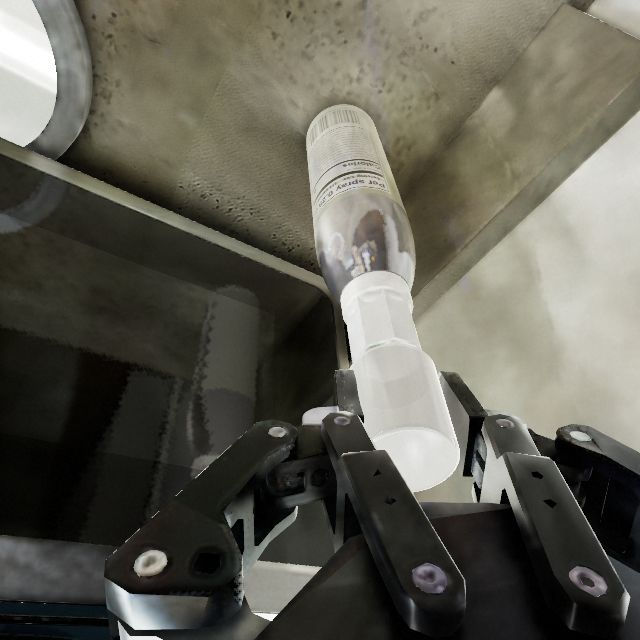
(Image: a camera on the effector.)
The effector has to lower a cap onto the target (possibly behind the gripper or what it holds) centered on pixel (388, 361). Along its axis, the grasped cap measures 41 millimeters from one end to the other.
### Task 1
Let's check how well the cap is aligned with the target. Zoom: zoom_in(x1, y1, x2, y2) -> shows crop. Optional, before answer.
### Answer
zoom_in(280, 320, 490, 530)
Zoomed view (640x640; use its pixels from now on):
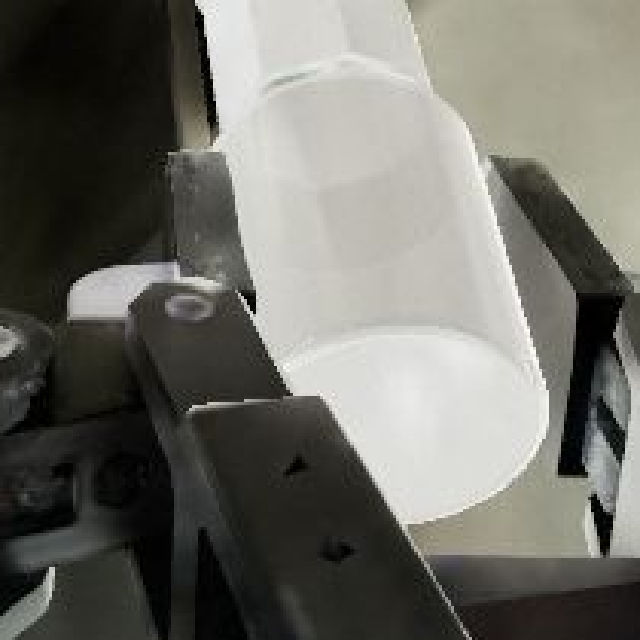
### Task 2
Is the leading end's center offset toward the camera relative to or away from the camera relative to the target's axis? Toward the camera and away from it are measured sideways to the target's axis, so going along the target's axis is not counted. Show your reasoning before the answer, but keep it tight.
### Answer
Leading end at (339, 179), target at (330, 125)
Gap along the axis ≈ 7.8 mm
Pushed straight on, it lands at (329, 133)
Its miss has a component of 7.1 px away from the camera
Scale that way ≈ 4.43 px/mm
Offset = 7.1 / 4.43 = 1.6 mm
Answer: Away
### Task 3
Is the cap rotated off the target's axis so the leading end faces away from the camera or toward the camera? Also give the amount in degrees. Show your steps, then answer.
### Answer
Leading end at (339, 179)
30 mm back along its center line: (376, 356)
If it were straight, that would be at (384, 390)
The difference has a component of 28.3 px toward the camera
At about 4.06 px/mm, that's 28.3 / 4.06 = 7.0 mm
Its back end leans asin(7.0 / 30) = 13° that way, so its leading end points away from the camera
Answer: Away, 13°
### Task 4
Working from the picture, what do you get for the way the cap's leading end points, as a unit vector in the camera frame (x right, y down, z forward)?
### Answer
[0.00, -0.55, 0.83]
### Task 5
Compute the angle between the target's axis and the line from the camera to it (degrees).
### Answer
53°
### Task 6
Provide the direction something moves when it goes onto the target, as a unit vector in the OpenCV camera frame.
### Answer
[-0.06, -0.72, 0.69]
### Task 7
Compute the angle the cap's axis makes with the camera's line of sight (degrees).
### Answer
42°
